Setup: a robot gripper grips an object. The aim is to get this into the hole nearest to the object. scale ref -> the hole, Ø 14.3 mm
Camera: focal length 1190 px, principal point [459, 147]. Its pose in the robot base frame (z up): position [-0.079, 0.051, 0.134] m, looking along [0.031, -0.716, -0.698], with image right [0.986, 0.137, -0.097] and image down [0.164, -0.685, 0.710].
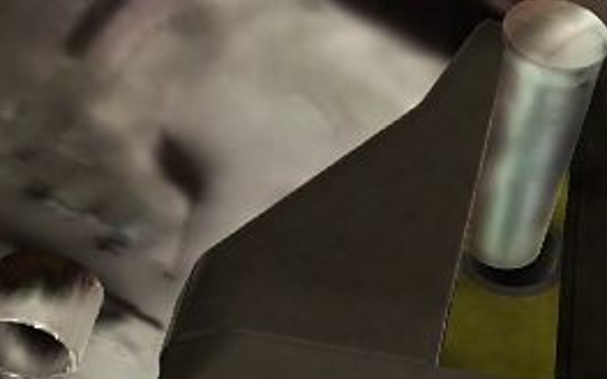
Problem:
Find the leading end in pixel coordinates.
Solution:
[501, 240]

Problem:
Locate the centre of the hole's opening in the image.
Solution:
[511, 249]

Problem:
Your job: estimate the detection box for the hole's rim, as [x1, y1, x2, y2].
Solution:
[464, 212, 557, 287]

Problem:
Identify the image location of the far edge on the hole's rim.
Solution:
[520, 214]

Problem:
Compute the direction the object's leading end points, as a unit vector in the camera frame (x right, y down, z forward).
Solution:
[-0.15, 0.70, 0.70]

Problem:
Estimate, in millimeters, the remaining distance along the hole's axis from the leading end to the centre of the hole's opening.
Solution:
2.0 mm

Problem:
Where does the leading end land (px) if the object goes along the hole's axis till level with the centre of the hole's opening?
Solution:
[499, 248]

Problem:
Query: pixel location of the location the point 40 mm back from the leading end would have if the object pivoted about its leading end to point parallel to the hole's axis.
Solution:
[553, 38]

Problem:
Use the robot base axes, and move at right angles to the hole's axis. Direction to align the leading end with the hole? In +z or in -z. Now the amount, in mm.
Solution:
-z, 0.3 mm

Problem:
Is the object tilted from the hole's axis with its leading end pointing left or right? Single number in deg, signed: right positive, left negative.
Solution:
0

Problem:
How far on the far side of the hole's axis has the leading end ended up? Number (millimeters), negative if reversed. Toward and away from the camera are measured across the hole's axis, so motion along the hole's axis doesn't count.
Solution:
-0.5

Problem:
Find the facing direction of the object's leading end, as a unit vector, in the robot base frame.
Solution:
[-0.01, -1.00, 0.02]

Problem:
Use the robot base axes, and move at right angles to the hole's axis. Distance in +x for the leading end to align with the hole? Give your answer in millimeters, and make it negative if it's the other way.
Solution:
1.8

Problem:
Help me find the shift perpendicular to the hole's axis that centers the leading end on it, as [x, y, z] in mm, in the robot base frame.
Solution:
[1.8, 0.0, -0.3]
